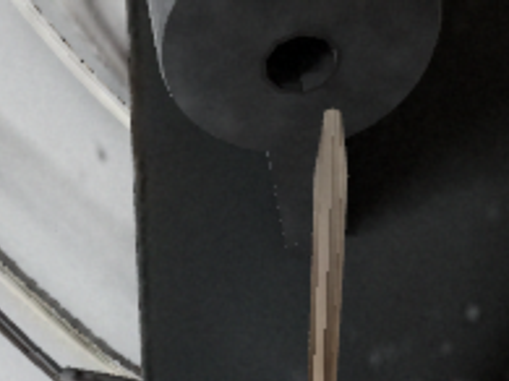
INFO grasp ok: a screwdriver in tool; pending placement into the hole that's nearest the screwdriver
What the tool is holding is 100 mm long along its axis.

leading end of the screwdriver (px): (333, 107)
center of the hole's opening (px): (300, 65)
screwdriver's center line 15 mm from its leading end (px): (327, 268)
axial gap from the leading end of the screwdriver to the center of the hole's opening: 3.2 mm
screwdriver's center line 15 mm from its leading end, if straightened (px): (348, 262)
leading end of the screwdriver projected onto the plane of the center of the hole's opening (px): (329, 71)

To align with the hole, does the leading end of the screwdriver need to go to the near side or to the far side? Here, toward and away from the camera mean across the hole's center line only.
near side

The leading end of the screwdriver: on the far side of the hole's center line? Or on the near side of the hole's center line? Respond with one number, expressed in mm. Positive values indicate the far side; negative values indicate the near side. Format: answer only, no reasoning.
1.8

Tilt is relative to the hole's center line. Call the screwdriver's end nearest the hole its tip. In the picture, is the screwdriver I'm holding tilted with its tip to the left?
No

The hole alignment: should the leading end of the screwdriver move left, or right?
left

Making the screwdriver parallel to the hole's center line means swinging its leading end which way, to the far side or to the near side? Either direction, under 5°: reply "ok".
far side

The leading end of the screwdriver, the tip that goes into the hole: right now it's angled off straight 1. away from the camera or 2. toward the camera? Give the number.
2
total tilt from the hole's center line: 14°
